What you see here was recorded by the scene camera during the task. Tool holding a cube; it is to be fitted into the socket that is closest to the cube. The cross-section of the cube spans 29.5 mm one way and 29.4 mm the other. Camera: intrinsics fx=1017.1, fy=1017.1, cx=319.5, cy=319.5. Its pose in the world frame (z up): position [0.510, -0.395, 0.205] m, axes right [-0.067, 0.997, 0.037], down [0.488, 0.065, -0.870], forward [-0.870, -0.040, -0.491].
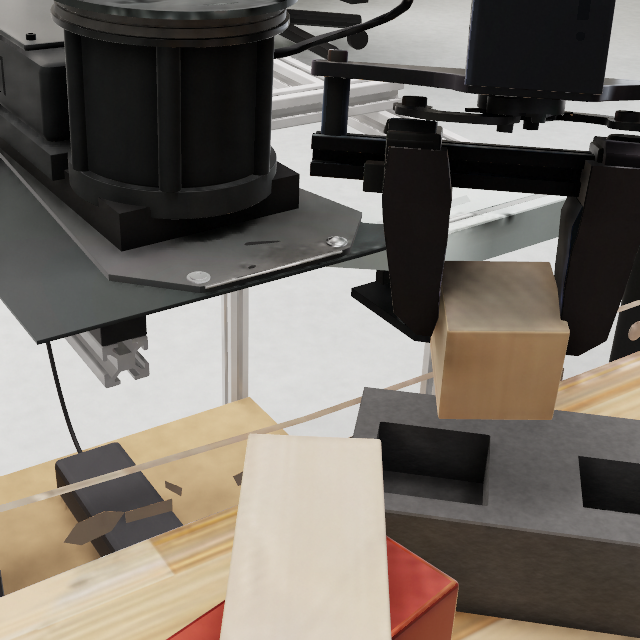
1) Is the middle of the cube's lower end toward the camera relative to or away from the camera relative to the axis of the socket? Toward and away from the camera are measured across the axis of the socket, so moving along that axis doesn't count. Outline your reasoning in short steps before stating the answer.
Bottom at [488, 382], socket at [431, 461]
Gap along the axis ≈ 26.3 mm
Pushed straight in, it lands at [477, 460]
Its miss has a component of 7.3 px away from the camera
Scale that way ≈ 2.14 px/mm
Offset = 7.3 / 2.14 = 3.4 mm
Answer: Away
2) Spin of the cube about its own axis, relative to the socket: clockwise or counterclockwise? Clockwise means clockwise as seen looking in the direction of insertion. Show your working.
Across its bottom, its midline runs from [433, 381] to [543, 382]
Matched to the socket, that would run from [433, 375] to [544, 388]
So it's rolled about 9° counterclockwise
Answer: Counterclockwise
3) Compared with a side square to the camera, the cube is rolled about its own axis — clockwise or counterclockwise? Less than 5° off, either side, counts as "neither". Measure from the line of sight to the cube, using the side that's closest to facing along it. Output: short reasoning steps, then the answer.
Across its bottom, its midline runs from [433, 381] to [543, 382]
Square to the camera, that would run from [434, 373] to [544, 390]
So it's rolled about 12° counterclockwise
Answer: Counterclockwise
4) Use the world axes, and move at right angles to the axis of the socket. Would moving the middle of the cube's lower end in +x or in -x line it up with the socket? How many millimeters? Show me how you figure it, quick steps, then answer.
Move right ≈ -12.7 mm, along [0.12, 0.99, 0.00]
Move away from the camera ≈ -3.4 mm, along [-0.99, 0.12, 0.00]
x: -12.7 × 0.12 + -3.4 × -0.99 = 1.8 mm
Answer: +x, 1.8 mm
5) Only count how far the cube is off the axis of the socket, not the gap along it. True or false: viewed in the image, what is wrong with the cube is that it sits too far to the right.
True
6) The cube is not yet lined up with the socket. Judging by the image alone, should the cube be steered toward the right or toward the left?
Toward the left
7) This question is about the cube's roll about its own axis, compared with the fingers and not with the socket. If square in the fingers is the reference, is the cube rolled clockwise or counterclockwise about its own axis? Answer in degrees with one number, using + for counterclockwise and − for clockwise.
8
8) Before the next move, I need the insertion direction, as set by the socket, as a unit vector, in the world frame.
[0.00, 0.00, -1.00]
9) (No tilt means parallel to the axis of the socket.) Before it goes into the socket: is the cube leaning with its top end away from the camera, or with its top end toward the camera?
toward
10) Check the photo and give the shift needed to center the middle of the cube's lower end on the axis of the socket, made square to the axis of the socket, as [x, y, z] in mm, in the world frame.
[1.8, -13.0, 0.0]
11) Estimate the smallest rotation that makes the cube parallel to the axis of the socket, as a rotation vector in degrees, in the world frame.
[-1, -9, 0]
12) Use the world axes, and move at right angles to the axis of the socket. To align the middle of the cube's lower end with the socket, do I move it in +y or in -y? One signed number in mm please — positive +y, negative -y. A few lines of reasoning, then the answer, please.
Move right ≈ -12.7 mm, along [0.12, 0.99, 0.00]
Move away from the camera ≈ -3.4 mm, along [-0.99, 0.12, 0.00]
y: -12.7 × 0.99 + -3.4 × 0.12 = -13.0 mm
Answer: -13.0
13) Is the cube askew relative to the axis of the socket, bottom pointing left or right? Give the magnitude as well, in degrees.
0°
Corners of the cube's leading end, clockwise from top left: [429, 346], [534, 347], [552, 421], [438, 420]
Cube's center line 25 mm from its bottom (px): [499, 308]
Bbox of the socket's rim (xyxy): [366, 421, 490, 506]
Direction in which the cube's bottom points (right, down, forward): [0.00, 0.78, 0.63]
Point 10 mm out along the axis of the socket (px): [434, 432]
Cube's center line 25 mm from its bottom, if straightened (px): [500, 300]
